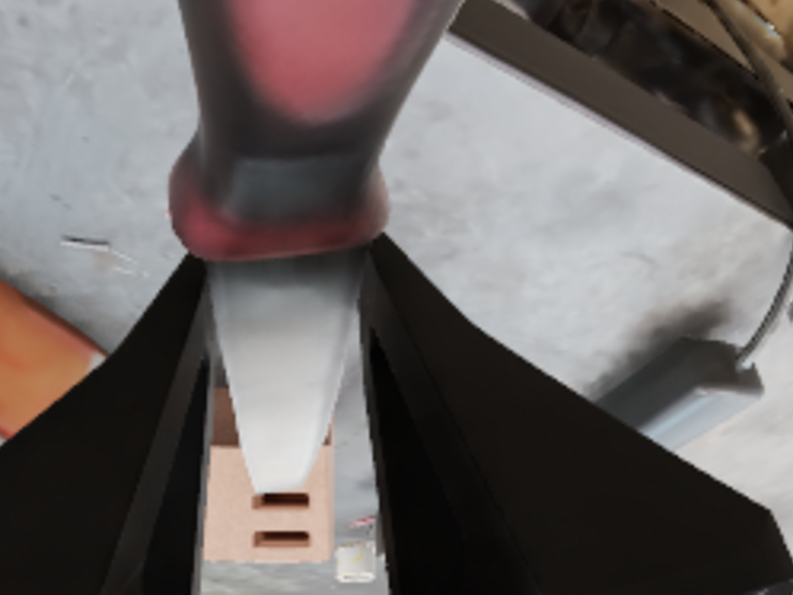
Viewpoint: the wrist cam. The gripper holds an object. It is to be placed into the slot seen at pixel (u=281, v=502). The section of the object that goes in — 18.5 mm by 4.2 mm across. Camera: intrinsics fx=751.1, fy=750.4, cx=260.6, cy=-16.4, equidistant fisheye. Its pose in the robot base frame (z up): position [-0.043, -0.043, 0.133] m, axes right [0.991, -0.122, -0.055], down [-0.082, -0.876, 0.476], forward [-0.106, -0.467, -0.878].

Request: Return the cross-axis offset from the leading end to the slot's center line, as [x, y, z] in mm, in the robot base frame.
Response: [-0.8, -3.2, 6.4]

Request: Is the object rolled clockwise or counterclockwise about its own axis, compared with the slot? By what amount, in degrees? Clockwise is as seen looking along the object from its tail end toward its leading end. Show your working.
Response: Across its leading end, its midline runs from [255, 489] to [301, 482]
Matched to the slot, that would run from [254, 486] to [302, 486]
So it's rolled about 9° counterclockwise
Answer: Counterclockwise, 9°

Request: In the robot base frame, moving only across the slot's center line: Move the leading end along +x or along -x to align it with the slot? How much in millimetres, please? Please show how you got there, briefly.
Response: Move right ≈ -0.8 mm, along [1.00, 0.00, 0.01]
Move toward the bottom of the picture ≈ 7.1 mm, along [-0.01, -0.45, 0.89]
x: -0.8 × 1.0 + 7.1 × -0.01 = -0.9 mm
Answer: -x, 0.9 mm

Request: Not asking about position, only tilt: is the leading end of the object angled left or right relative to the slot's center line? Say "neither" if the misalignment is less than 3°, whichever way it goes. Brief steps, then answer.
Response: Leading end at [278, 486]
50 mm back along its center line: [280, 458]
If it were straight, that would be at [259, 495]
The difference has a component of 21.0 px right
At about 3.39 px/mm, that's 21.0 / 3.39 = 6.2 mm
Its tail end leans asin(6.2 / 50) = 7° that way, so its leading end points left
Answer: Left

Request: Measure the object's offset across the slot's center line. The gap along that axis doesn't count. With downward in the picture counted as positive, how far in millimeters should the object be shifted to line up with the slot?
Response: +7.1 mm

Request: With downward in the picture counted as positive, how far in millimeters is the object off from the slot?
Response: -7.1 mm

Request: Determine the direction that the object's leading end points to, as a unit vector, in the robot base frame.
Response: [-0.13, -0.97, -0.23]

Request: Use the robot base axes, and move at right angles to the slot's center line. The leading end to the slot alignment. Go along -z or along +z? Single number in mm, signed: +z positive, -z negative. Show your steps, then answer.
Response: Move right ≈ -0.8 mm, along [1.00, 0.00, 0.01]
Move toward the bottom of the picture ≈ 7.1 mm, along [-0.01, -0.45, 0.89]
z: -0.8 × 0.01 + 7.1 × 0.89 = 6.3 mm
Answer: 6.3

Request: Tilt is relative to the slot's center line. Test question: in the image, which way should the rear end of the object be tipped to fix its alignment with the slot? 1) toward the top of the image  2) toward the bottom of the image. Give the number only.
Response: 2

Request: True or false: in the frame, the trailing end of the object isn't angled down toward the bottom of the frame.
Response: True

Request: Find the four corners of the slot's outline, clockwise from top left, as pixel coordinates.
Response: [252, 493], [309, 492], [309, 510], [252, 510]

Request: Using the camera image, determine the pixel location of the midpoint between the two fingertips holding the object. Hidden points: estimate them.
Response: [285, 268]

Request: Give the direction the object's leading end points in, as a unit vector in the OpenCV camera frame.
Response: [0.01, 0.75, 0.66]

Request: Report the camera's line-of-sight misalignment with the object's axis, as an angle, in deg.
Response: 10°

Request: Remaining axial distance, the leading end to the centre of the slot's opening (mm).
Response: Hard to tell when looking along the axis: about 10 to 41 mm. A look from the side would help.

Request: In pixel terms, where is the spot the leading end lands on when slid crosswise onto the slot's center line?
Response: [276, 505]

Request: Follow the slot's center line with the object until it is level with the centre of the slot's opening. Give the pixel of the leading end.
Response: [283, 484]
